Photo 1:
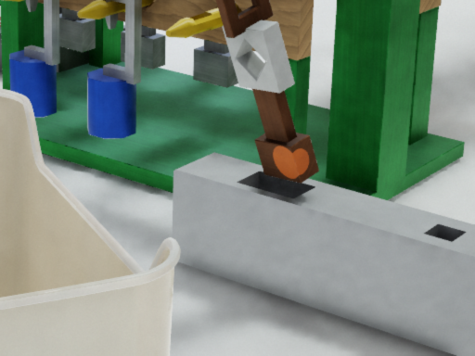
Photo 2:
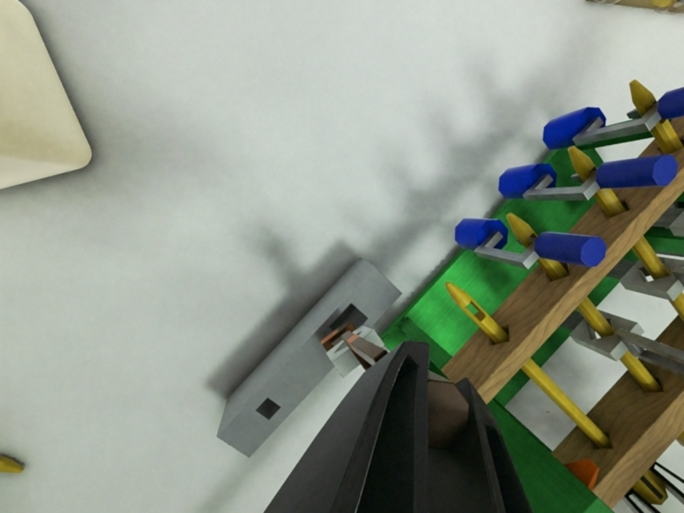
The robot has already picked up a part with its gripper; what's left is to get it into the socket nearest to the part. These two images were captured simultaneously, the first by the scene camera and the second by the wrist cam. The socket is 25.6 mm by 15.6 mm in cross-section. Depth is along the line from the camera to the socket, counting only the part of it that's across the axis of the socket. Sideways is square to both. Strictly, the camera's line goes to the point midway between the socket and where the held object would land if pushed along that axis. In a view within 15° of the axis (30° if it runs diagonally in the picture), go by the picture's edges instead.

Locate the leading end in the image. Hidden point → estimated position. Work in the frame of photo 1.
(291, 173)

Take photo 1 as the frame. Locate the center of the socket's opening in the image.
(276, 184)

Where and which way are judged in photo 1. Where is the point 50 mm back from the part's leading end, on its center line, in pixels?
(256, 49)

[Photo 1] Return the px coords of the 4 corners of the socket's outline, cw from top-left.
(236, 182), (259, 170), (316, 186), (293, 198)

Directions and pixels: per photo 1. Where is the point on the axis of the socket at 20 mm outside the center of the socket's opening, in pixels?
(278, 134)

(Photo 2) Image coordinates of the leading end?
(338, 337)

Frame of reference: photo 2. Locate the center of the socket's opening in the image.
(345, 325)

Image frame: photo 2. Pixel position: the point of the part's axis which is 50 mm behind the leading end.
(354, 349)

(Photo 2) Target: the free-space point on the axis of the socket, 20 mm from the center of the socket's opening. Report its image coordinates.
(352, 339)

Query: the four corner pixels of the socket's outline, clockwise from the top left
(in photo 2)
(351, 302), (368, 318), (340, 348), (322, 333)

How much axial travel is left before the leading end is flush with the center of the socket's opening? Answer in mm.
6.8 mm

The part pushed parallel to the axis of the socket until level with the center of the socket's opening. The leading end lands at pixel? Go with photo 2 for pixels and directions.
(336, 333)

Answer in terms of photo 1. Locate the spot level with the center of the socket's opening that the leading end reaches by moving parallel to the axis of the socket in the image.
(290, 190)

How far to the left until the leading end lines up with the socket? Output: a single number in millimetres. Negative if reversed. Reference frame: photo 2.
-7.3

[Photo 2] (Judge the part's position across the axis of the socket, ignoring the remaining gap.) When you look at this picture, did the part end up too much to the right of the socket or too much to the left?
left

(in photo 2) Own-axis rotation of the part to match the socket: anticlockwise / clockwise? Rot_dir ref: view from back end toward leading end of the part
Anticlockwise

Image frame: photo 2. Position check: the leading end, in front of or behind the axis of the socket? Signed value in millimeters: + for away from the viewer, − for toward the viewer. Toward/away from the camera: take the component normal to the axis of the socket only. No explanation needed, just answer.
1.7

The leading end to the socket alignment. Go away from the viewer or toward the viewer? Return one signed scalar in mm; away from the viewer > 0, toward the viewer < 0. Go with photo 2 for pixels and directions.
-1.7

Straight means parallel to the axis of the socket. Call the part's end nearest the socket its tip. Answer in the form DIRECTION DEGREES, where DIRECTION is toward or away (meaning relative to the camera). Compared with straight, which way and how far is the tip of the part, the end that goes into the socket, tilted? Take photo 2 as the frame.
away 17

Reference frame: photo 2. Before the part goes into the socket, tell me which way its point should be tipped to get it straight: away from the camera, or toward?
Toward

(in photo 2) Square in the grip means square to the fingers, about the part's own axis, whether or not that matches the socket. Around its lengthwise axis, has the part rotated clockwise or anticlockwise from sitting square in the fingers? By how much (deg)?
Clockwise, 13°

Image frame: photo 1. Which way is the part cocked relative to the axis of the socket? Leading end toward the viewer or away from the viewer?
Away

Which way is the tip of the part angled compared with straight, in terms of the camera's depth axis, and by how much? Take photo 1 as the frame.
Away from the camera, 5°
